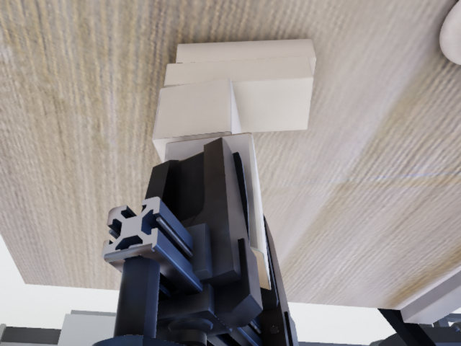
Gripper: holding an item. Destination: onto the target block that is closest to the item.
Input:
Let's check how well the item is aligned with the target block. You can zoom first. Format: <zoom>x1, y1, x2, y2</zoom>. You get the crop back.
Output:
<zoom>90, 40, 330, 280</zoom>
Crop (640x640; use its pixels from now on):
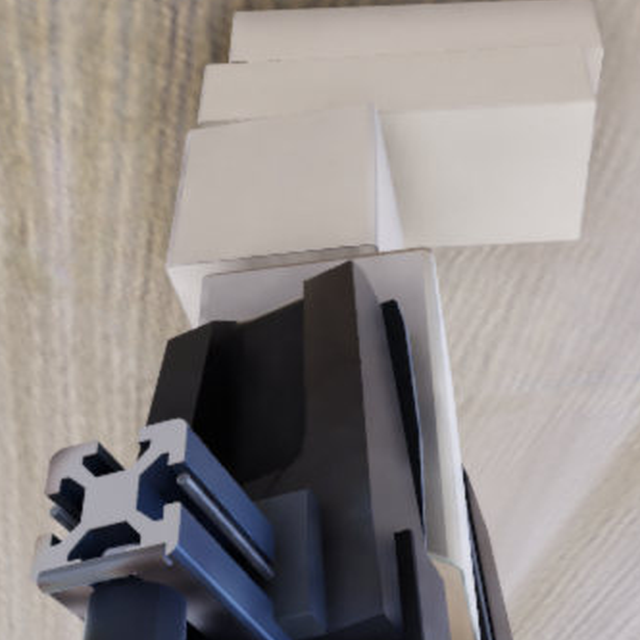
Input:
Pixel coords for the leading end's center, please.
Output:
[333, 335]
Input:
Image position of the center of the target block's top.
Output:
[294, 327]
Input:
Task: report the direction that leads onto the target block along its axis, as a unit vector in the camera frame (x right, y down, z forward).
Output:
[-0.01, -0.78, 0.63]
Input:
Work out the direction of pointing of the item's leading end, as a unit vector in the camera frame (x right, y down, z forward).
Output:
[-0.03, -0.76, 0.64]
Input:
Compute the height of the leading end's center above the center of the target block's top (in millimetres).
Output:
4.8 mm
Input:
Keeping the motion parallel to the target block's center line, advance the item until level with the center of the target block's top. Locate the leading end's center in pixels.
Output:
[333, 308]
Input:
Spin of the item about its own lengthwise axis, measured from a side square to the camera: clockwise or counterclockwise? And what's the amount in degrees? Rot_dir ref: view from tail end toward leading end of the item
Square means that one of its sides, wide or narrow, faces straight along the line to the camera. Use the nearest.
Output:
counterclockwise, 9.7 deg
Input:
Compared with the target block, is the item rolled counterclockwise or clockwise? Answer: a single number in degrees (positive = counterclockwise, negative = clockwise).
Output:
-0.6
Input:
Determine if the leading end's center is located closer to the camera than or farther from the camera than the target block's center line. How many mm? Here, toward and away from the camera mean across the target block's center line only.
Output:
closer, 4.4 mm
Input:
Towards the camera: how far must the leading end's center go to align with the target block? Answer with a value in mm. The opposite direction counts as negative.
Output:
-4.4
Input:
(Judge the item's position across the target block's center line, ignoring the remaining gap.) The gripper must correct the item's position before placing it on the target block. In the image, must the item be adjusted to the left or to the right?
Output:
To the left
